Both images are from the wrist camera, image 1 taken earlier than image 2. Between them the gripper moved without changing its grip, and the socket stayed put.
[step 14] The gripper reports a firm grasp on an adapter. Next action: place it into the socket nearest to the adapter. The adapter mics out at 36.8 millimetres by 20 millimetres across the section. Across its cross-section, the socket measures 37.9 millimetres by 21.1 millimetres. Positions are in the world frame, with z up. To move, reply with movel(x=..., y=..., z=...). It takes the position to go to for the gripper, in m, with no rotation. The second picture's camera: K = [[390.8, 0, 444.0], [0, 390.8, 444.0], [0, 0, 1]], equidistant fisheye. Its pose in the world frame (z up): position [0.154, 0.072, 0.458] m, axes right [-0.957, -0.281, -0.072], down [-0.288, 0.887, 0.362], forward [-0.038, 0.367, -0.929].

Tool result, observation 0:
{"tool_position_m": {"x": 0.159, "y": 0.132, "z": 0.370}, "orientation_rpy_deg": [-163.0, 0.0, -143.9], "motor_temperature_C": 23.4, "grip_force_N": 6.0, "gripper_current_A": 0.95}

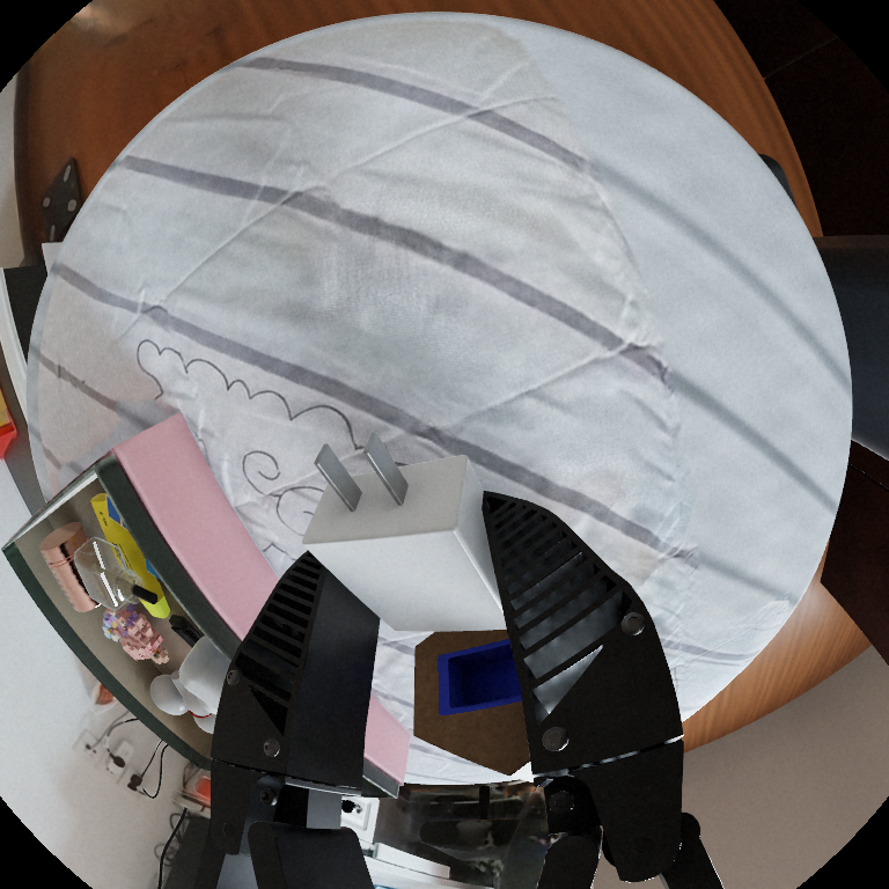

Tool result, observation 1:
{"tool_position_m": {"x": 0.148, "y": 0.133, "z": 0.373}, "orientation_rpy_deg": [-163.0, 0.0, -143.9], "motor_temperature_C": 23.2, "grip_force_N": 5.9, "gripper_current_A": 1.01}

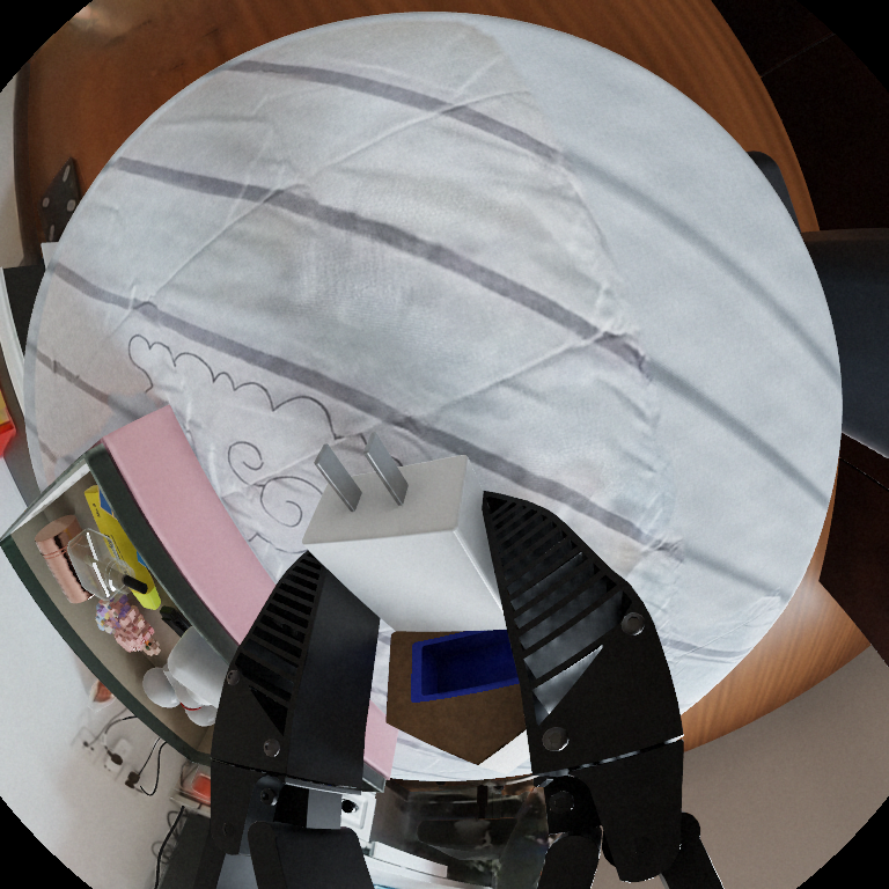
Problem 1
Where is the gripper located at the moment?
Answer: {"x": 0.148, "y": 0.133, "z": 0.373}
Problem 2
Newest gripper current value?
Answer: 1.01 A
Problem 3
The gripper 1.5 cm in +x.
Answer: movel(x=0.163, y=0.133, z=0.373)
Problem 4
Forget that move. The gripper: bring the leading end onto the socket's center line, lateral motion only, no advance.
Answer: movel(x=0.154, y=0.139, z=0.377)
